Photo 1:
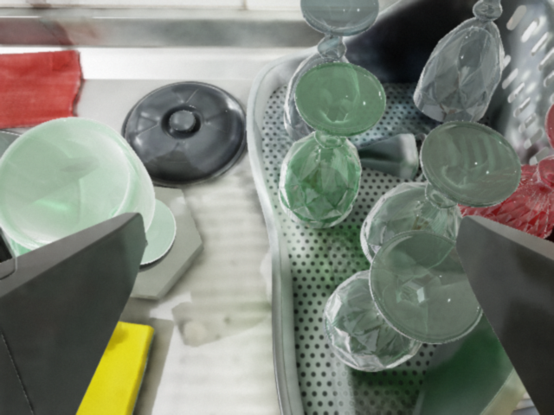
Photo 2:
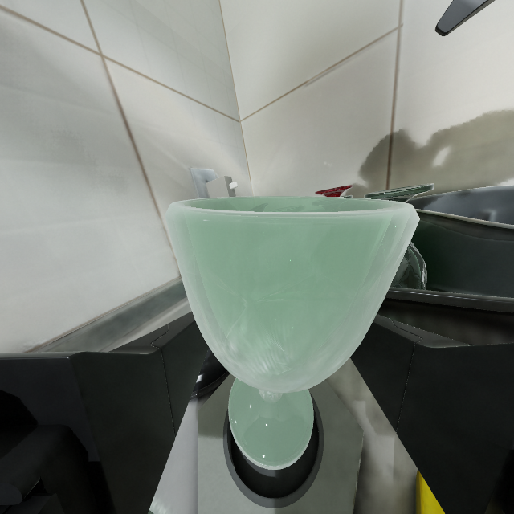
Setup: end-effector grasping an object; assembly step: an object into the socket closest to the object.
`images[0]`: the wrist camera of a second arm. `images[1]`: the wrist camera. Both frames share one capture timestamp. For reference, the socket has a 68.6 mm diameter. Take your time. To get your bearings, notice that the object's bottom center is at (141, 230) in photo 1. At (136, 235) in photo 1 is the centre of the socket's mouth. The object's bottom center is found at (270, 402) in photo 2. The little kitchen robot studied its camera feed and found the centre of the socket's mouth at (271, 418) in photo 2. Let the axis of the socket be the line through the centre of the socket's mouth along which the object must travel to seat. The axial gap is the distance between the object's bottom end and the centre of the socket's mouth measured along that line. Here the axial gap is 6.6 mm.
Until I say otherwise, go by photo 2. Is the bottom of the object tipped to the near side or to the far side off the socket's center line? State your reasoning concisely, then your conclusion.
Bottom at (270, 402)
50 mm back along its center line: (272, 362)
If it were straight, that would be at (259, 356)
The difference has a component of 8.5 px to the near side
At about 1.36 px/mm, that's 8.5 / 1.36 = 6.2 mm
Its tail end leans asin(6.2 / 50) = 7° that way, so its bottom points to the far side
So: Far side
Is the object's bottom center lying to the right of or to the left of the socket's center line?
Right
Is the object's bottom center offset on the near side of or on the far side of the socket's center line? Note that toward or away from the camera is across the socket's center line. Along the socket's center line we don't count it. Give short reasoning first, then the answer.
Photo 2: bottom at (270, 402), socket at (271, 418)
Photo 1: bottom at (141, 230), socket at (136, 235)
Let g be the gap along the axis, d the offset away from photo 2's camera, and s the offset to the right in photo 2
s ≈ 2.1 mm
In photo 2 it looks 8.7 mm out along the axis: 0.44 g + 0.9 d - 0.01 s = 8.7
In photo 1 it looks 6.6 mm across the axis (right is positive): 1.0 d + 0.05 s = 6.6
Solving: g = 6.5 mm, d = 6.5 mm
So: Far side
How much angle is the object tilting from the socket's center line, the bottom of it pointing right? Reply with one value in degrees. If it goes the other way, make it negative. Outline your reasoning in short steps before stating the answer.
Bottom at (270, 402)
50 mm back along its center line: (272, 362)
If it were straight, that would be at (259, 356)
The difference has a component of 10.9 px right
At about 1.47 px/mm, that's 10.9 / 1.47 = 7.4 mm
Its tail end leans asin(7.4 / 50) = 9° that way, so its bottom points left
So: -9
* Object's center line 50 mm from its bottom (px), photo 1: (123, 219)
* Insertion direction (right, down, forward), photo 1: [-0.02, 0.42, 0.91]
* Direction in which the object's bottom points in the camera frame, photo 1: [-0.04, 0.24, 0.97]
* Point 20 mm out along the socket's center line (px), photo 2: (267, 402)
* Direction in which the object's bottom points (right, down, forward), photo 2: [0.01, 0.92, 0.40]
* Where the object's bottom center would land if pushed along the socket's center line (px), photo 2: (271, 407)
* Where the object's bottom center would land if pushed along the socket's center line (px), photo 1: (143, 232)
